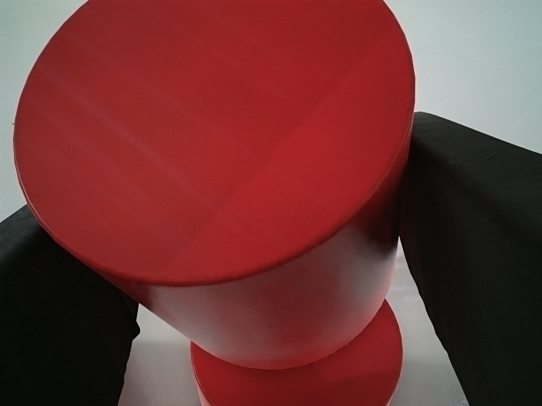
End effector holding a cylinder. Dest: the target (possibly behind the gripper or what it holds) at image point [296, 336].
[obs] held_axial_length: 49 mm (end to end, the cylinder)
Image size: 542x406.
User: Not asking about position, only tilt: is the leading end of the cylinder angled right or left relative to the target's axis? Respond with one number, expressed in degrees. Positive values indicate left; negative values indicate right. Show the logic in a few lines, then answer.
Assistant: Leading end at (273, 246)
30 mm back along its center line: (240, 170)
If it were straight, that would be at (274, 124)
The difference has a component of 30.6 px left
At about 6.96 px/mm, that's 30.6 / 6.96 = 4.4 mm
Its top leans asin(4.4 / 30) = 8° that way, so its leading end points right
Final answer: -8

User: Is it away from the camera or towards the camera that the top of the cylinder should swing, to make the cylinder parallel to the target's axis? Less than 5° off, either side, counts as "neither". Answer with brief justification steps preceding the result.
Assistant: Leading end at (273, 246)
30 mm back along its center line: (240, 170)
If it were straight, that would be at (274, 124)
The difference has a component of 39.1 px towards the camera
At about 4.78 px/mm, that's 39.1 / 4.78 = 8.2 mm
Its top leans asin(8.2 / 30) = 16° that way, so its leading end points away from the camera
Final answer: away

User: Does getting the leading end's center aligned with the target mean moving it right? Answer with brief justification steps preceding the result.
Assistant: Leading end at (273, 246), target at (296, 336)
Gap along the axis ≈ 23.3 mm
Pushed straight on, it lands at (273, 310)
Its miss has a component of 23.9 px left
Scale that way ≈ 4.64 px/mm
Offset = 23.9 / 4.64 = 5.2 mm
Final answer: yes

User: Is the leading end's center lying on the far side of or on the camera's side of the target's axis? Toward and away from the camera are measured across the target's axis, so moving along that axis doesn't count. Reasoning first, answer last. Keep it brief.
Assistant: Leading end at (273, 246), target at (296, 336)
Gap along the axis ≈ 23.3 mm
Pushed straight on, it lands at (273, 310)
Its miss has a component of 24.8 px away from the camera
Scale that way ≈ 4.14 px/mm
Offset = 24.8 / 4.14 = 6.0 mm
Final answer: far side

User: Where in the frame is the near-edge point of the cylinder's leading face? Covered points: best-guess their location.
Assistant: (273, 370)

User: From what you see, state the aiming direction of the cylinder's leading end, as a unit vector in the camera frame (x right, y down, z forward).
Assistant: [0.16, 0.43, 0.89]

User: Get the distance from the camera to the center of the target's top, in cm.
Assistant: 12.1 cm

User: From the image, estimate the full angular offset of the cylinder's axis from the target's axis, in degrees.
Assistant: 18°
